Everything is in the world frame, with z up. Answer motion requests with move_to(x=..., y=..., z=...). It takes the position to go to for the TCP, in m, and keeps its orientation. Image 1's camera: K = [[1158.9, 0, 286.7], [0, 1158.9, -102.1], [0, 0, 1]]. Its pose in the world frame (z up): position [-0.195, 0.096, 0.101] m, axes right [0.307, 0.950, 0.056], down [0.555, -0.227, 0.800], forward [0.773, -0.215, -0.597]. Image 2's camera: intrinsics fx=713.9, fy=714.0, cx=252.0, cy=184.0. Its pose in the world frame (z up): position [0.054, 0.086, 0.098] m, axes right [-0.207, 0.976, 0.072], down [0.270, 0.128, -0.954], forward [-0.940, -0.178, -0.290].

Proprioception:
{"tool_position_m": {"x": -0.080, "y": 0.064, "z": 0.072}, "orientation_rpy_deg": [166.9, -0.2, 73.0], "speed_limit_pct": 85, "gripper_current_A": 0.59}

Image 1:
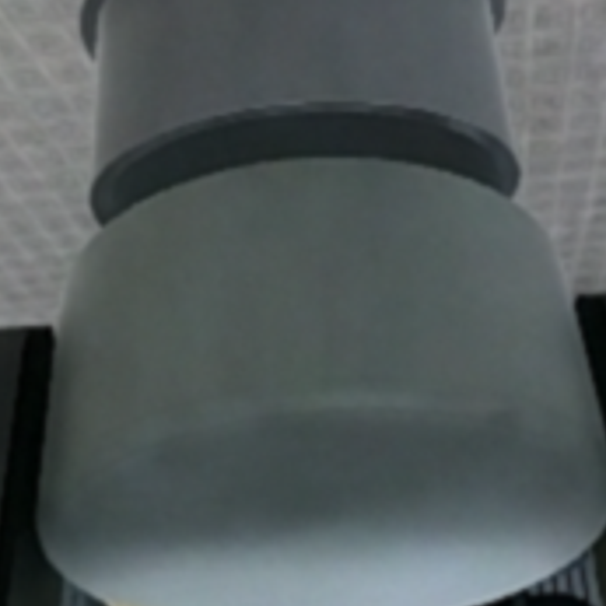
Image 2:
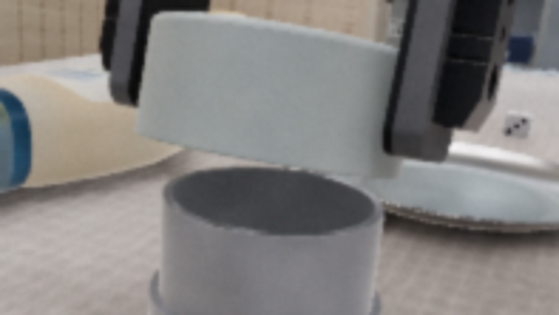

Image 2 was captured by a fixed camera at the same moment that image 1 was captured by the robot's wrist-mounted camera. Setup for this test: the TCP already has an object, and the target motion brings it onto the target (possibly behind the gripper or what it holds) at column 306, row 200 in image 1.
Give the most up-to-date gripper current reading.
0.59 A

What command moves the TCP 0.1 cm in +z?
move_to(x=-0.080, y=0.064, z=0.073)
